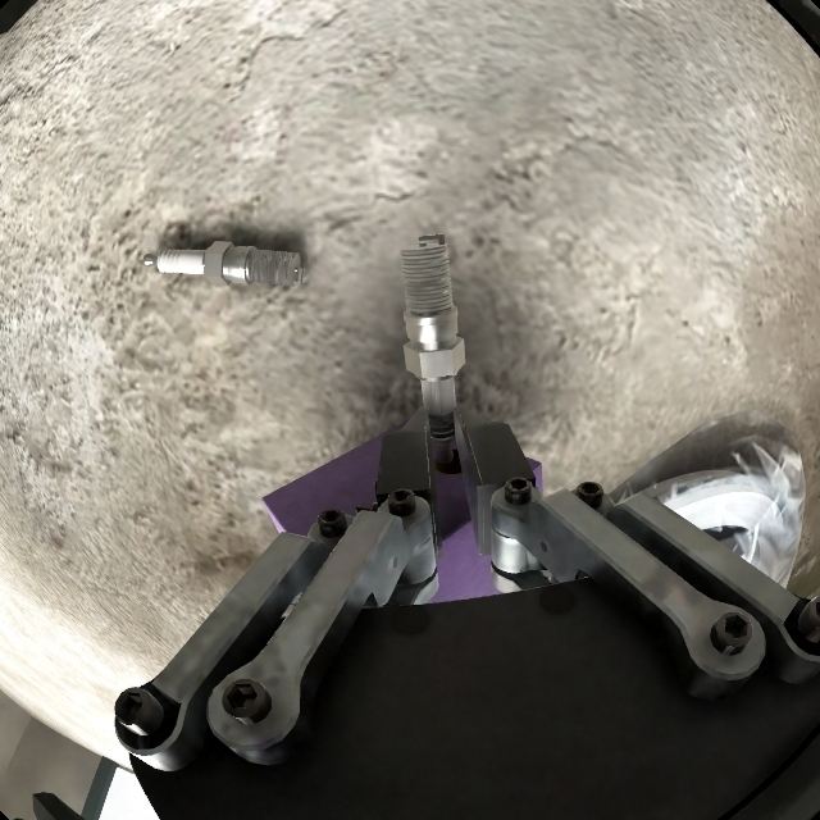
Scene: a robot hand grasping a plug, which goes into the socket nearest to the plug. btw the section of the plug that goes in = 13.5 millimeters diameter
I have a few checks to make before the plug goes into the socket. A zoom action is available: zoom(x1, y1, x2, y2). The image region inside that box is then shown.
zoom(350, 290, 560, 500)
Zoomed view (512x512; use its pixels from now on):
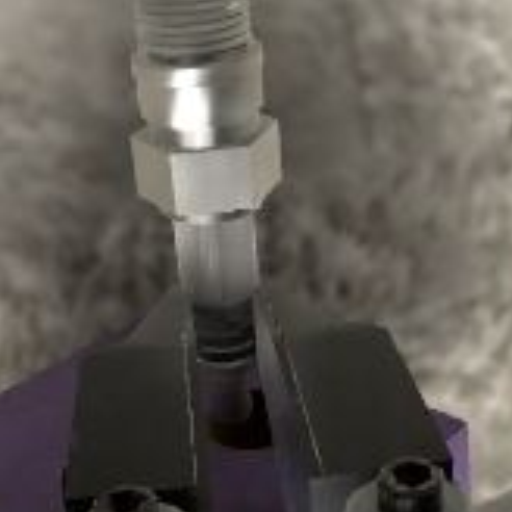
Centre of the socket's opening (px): (260, 417)
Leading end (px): (231, 413)
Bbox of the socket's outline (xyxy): [206, 388, 314, 449]
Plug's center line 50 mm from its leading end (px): (199, 81)
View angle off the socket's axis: 57°
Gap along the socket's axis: 1.4 mm
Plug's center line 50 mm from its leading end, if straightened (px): (161, 79)
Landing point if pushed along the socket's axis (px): (233, 421)
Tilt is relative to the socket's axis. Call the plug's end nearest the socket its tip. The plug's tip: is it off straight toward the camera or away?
Away, by 5°.
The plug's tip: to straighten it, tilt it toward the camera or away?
Toward, by 5°.
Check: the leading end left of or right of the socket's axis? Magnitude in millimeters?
Left, 4.0 mm
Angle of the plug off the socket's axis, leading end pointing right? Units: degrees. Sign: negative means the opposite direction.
-5
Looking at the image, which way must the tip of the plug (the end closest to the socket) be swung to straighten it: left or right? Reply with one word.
right
